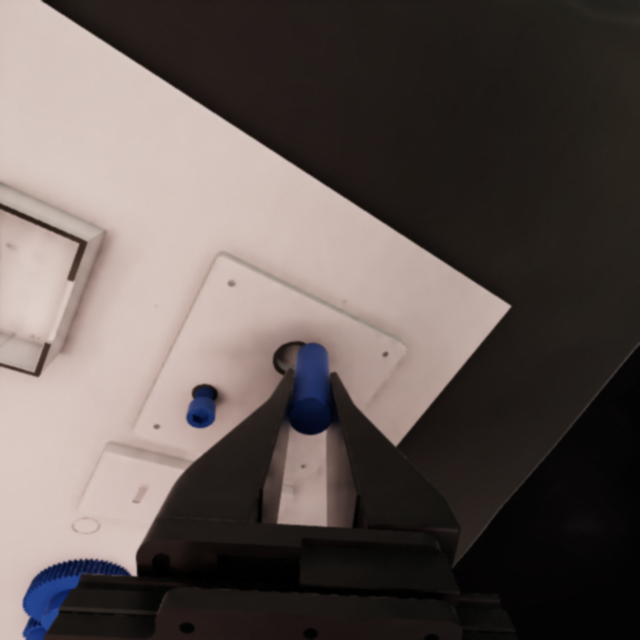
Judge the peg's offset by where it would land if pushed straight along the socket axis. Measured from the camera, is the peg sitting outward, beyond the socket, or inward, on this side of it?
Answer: Inward

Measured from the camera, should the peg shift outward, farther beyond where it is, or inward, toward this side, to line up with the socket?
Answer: Outward

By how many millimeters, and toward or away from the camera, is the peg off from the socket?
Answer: 3.0 mm toward the camera.

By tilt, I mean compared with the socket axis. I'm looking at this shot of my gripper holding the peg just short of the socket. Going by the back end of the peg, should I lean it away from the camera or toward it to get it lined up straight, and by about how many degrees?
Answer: Away from the camera, 9°

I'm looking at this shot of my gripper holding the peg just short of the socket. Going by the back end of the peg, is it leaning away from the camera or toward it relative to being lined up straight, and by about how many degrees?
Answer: Toward the camera, 9°

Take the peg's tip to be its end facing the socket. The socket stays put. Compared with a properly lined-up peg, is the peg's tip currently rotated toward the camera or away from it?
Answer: The tip is rotated 9° away from the camera.

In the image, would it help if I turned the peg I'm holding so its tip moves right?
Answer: No

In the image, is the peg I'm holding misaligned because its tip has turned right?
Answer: Yes

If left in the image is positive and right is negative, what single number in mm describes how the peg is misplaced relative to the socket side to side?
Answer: -9.4 mm
